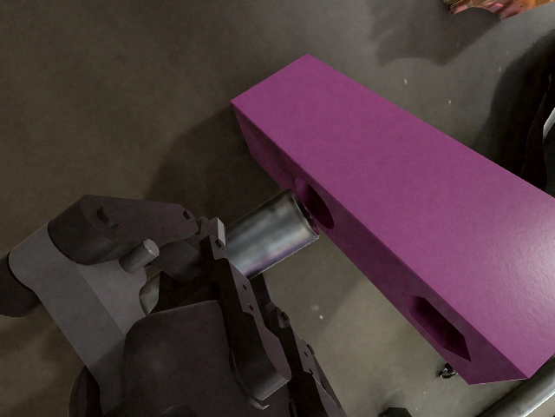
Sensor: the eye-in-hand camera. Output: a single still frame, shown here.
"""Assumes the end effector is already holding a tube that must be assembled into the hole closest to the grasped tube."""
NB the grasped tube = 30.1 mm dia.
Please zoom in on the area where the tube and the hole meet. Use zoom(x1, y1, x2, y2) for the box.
zoom(220, 170, 380, 330)
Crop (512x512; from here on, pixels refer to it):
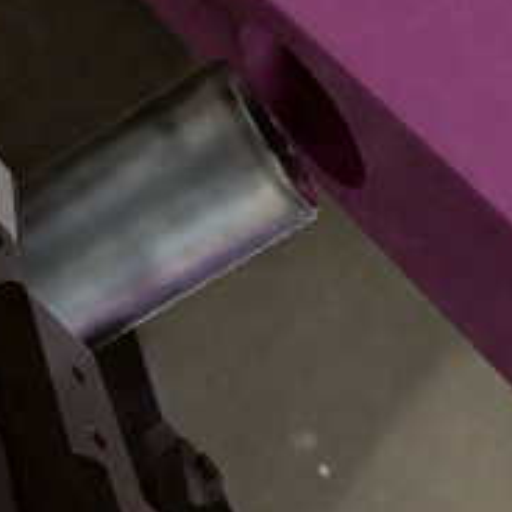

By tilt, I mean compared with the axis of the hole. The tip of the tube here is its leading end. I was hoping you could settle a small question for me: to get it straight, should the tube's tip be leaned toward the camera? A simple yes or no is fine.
No

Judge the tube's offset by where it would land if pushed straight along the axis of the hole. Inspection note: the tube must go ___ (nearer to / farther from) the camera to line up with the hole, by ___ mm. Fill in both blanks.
Farther from, 4.3 mm

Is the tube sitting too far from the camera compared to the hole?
No

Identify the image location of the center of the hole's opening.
(300, 108)

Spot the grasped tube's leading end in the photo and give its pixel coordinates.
(270, 133)

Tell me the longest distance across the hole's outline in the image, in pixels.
199

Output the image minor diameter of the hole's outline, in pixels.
55

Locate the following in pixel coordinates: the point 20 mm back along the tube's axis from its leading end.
(167, 197)

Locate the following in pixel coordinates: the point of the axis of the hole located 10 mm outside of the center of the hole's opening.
(252, 142)

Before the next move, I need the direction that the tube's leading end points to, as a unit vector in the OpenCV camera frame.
[0.83, -0.53, -0.20]

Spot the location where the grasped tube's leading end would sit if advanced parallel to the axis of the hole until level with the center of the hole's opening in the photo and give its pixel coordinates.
(307, 105)

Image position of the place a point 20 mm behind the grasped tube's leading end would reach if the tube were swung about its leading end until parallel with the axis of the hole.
(168, 206)
